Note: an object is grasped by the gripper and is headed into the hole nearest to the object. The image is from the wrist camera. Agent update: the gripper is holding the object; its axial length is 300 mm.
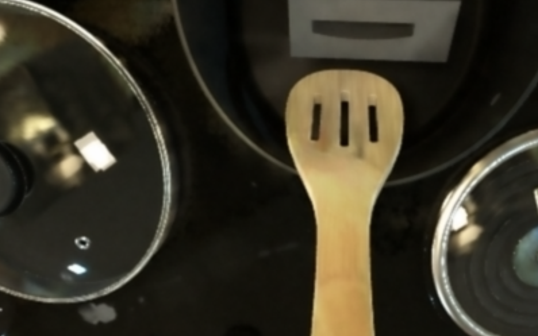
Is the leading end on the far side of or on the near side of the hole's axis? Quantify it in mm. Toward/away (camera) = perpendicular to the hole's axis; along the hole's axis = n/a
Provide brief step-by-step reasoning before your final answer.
Leading end at [345, 73], hole at [362, 30]
Gap along the axis ≈ 12.8 mm
Pushed straight in, it lands at [345, 62]
Its miss has a component of 30.3 px to the far side
Scale that way ≈ 1.92 px/mm
Offset = 30.3 / 1.92 = 15.8 mm
Answer: 15.8 mm to the far side
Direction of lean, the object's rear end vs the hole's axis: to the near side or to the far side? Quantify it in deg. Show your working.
If it were straight, the object would be seen about 28° from end-on
It's seen about 27° from end-on
Its rear end leans 28 - 27 = 1° to the near side, so its leading end points to the far side
Answer: 1° to the near side
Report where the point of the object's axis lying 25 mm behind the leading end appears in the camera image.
[345, 98]
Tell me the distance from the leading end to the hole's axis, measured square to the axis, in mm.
18.4
